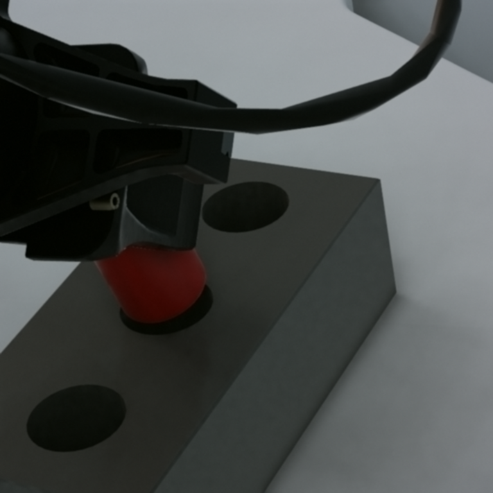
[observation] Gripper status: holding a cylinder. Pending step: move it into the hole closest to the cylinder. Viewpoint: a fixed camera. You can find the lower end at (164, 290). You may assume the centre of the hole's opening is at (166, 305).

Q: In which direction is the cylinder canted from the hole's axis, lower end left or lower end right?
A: right
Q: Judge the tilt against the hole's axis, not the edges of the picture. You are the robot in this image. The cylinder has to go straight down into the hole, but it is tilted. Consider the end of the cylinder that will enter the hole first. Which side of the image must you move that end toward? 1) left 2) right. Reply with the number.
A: 1
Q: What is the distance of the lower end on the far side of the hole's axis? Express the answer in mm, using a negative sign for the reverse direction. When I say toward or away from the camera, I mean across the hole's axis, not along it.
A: -0.2
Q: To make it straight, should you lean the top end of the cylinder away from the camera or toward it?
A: away
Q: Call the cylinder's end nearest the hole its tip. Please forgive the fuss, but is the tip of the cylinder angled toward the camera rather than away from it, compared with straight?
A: No
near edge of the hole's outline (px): (172, 332)
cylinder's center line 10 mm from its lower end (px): (151, 267)
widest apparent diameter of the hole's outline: 95 px
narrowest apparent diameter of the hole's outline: 56 px
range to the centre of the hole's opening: 54.6 cm
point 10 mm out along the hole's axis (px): (160, 278)
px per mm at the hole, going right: 3.4
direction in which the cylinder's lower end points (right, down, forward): [0.35, 0.68, 0.65]
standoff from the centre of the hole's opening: 5.5 mm
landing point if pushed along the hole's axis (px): (168, 305)
